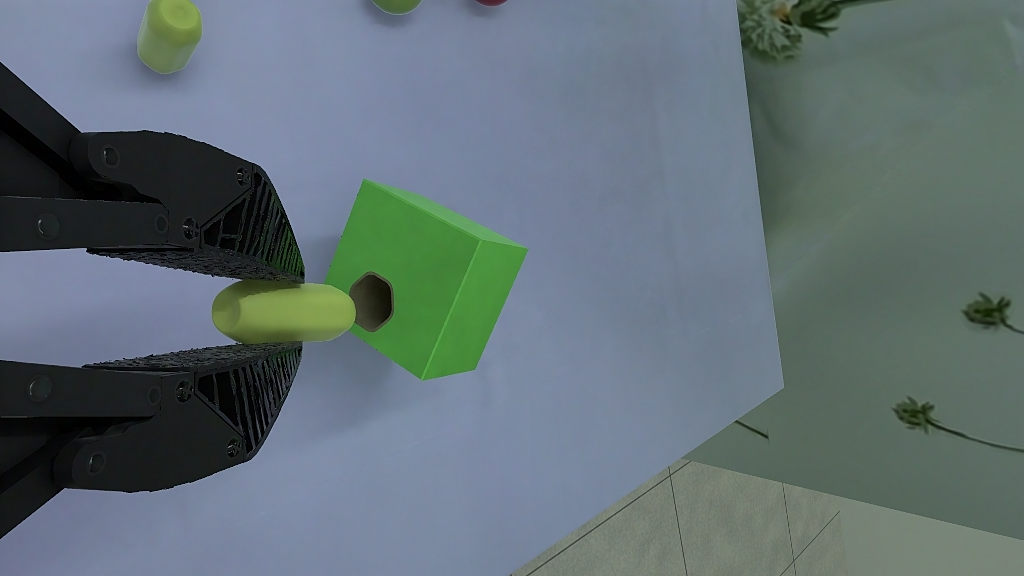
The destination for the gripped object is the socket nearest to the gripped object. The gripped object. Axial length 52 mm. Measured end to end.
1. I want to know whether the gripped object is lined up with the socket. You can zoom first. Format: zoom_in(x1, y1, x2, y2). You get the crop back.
zoom_in(120, 140, 430, 450)
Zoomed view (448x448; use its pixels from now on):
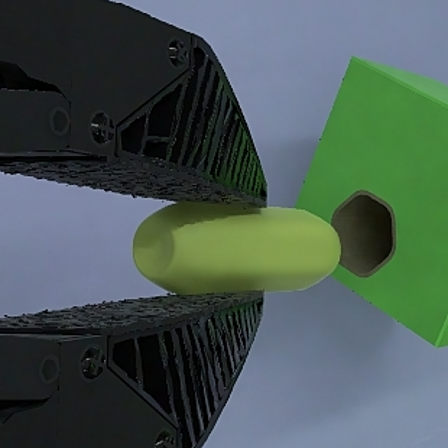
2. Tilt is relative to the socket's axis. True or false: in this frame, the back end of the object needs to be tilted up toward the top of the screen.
False
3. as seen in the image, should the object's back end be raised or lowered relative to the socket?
it should be lowered.
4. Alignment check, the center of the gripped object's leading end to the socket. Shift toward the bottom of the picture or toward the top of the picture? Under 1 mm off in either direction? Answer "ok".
Up
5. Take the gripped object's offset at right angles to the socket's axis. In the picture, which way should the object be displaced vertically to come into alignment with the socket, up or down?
Up
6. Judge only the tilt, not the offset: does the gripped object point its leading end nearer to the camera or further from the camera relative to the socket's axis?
Further
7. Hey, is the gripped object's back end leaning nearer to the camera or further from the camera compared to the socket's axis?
Nearer
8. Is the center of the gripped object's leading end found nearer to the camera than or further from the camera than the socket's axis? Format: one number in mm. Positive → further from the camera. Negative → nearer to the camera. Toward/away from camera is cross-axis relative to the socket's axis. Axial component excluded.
-7.3
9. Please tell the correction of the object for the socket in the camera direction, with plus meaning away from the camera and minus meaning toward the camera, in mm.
+7.3 mm
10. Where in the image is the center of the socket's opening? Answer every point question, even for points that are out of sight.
(362, 233)
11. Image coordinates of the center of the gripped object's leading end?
(321, 250)
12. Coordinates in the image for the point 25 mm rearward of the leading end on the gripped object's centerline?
(251, 248)
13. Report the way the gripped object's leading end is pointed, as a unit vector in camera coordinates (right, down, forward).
[0.40, 0.05, 0.92]
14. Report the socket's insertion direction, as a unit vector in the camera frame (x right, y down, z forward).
[0.44, 0.02, 0.90]
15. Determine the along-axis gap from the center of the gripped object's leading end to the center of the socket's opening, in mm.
25.3
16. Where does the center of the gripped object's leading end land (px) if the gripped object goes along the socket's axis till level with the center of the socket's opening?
(382, 248)
